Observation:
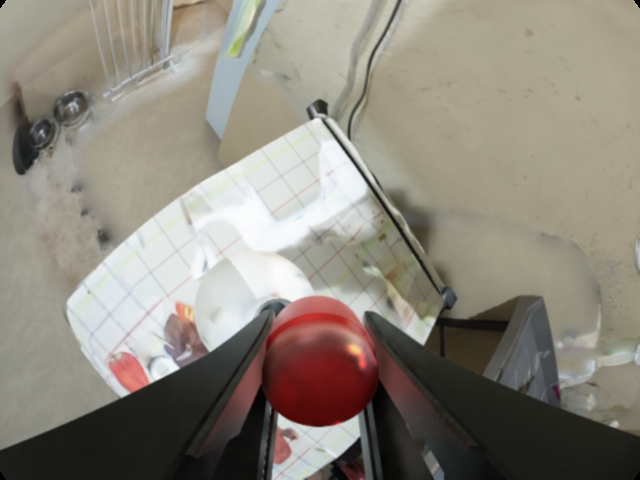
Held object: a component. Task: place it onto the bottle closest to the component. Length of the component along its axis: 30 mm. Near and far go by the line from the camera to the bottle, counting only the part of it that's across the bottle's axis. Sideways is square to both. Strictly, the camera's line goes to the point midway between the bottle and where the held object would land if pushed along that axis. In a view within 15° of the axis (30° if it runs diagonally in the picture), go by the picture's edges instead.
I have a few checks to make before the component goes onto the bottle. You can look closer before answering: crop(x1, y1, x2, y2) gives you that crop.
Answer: crop(190, 190, 450, 450)
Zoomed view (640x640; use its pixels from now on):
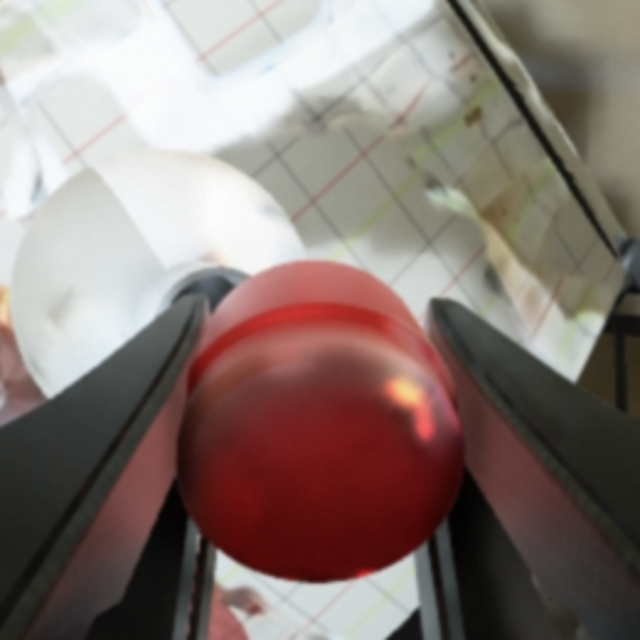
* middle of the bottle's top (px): (218, 332)
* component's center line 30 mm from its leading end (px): (323, 483)
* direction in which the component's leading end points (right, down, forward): [-0.04, 0.01, 1.00]
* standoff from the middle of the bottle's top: 31 mm
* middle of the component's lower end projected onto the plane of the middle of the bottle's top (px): (236, 329)
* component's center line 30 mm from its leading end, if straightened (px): (453, 424)

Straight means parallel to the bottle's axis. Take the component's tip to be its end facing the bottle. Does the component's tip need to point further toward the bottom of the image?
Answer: Yes

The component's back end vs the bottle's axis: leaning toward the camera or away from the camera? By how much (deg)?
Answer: toward, 16 deg

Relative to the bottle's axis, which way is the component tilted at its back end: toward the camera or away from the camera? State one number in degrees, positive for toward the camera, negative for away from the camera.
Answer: 16

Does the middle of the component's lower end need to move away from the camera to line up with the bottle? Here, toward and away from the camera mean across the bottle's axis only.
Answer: no
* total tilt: 24 deg
